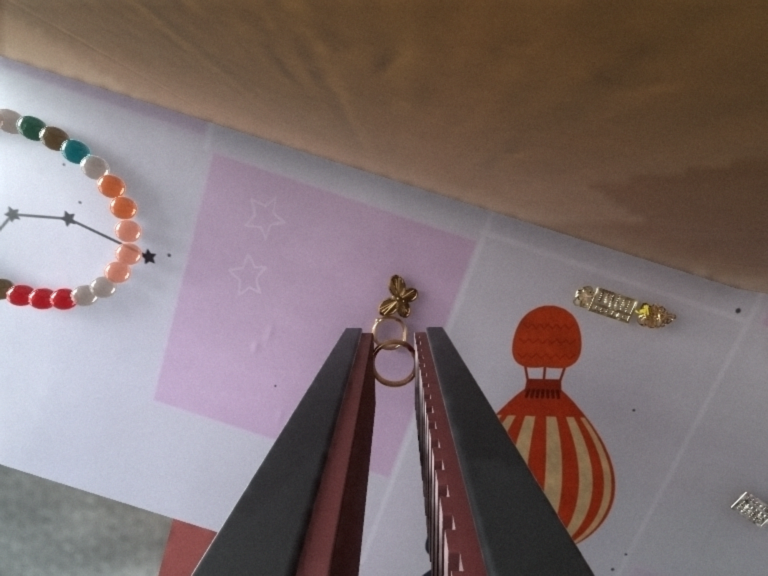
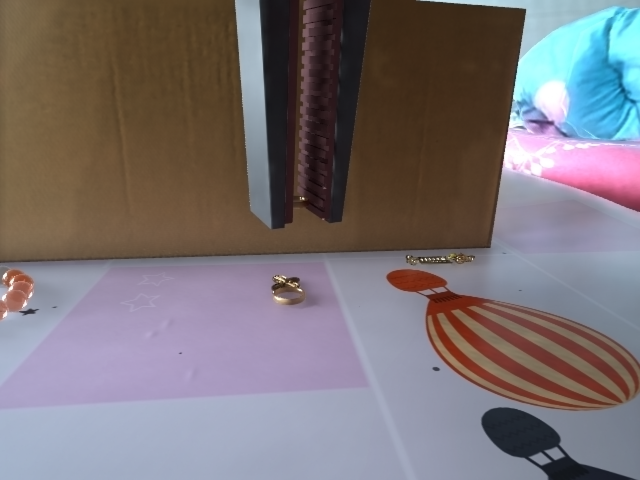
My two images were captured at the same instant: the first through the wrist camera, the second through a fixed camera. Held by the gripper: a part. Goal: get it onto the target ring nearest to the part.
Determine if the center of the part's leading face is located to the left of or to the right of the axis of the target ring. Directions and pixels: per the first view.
right
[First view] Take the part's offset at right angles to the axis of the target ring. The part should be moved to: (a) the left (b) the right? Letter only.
a
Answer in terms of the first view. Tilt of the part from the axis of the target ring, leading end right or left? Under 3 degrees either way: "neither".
neither
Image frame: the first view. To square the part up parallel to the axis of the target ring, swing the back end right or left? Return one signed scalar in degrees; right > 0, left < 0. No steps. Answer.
-0.4
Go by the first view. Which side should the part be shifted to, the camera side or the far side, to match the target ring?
The far side, 2.2 mm.
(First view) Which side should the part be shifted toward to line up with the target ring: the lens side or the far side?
the far side
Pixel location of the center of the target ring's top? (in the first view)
(388, 333)
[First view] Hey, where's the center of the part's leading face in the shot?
(395, 361)
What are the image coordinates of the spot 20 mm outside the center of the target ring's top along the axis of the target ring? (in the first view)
(386, 351)
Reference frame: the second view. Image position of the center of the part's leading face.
(292, 205)
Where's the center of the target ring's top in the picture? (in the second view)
(288, 292)
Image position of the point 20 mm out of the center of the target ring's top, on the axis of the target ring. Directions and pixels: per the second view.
(288, 242)
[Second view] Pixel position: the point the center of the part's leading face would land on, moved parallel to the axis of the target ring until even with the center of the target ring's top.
(292, 289)
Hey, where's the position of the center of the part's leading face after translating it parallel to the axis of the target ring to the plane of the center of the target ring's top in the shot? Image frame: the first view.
(396, 327)
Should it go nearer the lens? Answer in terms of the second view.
Yes
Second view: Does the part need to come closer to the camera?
Yes.
